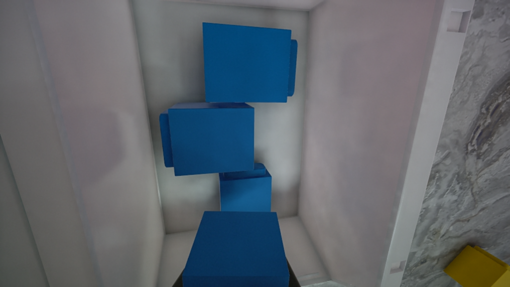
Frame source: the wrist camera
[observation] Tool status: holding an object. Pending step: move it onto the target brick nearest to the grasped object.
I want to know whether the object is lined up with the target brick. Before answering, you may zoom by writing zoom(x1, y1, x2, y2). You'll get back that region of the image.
zoom(140, 117, 310, 287)
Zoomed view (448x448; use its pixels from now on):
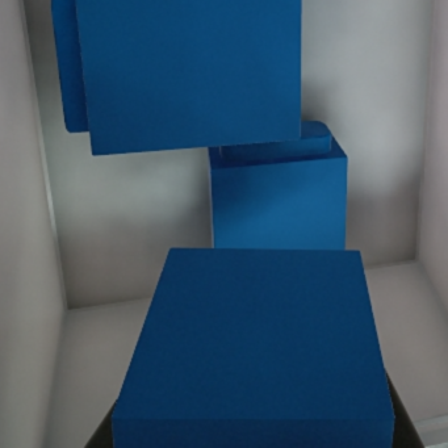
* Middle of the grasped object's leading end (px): (263, 341)
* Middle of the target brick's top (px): (281, 236)
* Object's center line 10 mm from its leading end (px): (261, 389)
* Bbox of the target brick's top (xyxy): [209, 155, 349, 315]
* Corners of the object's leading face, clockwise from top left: (169, 246), (360, 249), (347, 425), (176, 425)
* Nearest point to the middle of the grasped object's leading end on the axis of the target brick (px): (313, 337)

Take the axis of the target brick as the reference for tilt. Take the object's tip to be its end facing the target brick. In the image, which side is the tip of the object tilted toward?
Right

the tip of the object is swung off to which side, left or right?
right

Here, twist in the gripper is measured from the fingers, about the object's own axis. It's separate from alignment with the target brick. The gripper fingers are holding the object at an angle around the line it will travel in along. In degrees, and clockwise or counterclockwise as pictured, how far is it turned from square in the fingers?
1.5 degrees, clockwise

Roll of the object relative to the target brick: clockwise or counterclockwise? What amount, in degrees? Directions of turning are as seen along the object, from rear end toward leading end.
1.6° clockwise

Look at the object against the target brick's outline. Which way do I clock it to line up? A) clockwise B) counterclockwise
B

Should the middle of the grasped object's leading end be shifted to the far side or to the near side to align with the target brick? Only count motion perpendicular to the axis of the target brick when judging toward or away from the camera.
Far side

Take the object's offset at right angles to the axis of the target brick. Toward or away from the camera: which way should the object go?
Away from the camera

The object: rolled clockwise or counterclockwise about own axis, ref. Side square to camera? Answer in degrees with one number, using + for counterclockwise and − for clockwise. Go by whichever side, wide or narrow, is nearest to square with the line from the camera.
1.8
